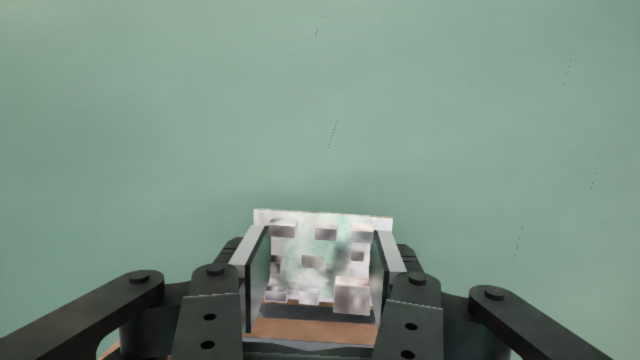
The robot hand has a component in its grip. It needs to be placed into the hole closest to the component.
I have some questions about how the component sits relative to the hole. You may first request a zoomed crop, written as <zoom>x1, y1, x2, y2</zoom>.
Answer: <zoom>150, 110, 400, 360</zoom>
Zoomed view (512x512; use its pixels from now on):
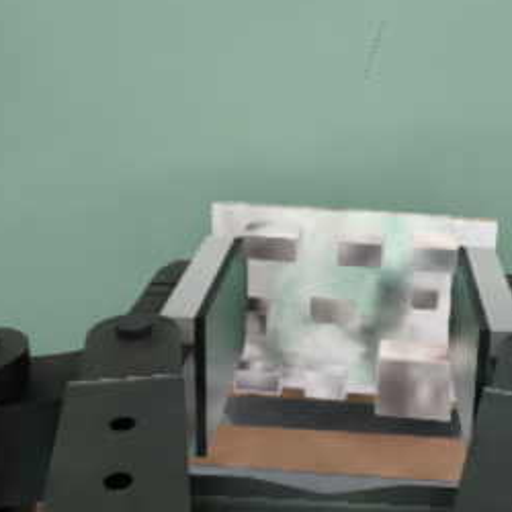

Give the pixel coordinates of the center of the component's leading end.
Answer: (345, 401)

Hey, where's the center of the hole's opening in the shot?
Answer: (346, 416)

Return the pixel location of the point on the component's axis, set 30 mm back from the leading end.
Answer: (350, 260)

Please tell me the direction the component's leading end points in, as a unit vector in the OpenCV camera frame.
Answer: [-0.03, 0.95, 0.32]

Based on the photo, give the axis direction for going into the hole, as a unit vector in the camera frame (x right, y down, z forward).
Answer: [-0.02, 0.99, 0.15]

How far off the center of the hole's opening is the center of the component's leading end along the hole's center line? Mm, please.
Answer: 4.3 mm

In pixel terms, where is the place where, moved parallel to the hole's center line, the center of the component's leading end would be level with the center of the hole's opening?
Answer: (345, 422)

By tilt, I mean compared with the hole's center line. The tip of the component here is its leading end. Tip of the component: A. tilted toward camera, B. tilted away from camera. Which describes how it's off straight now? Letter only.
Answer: B

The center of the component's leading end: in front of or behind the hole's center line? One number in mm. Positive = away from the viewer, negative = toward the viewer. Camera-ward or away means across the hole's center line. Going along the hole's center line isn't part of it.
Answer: -2.4

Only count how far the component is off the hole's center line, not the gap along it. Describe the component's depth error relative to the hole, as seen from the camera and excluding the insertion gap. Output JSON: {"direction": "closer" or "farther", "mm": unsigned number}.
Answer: {"direction": "closer", "mm": 2.4}
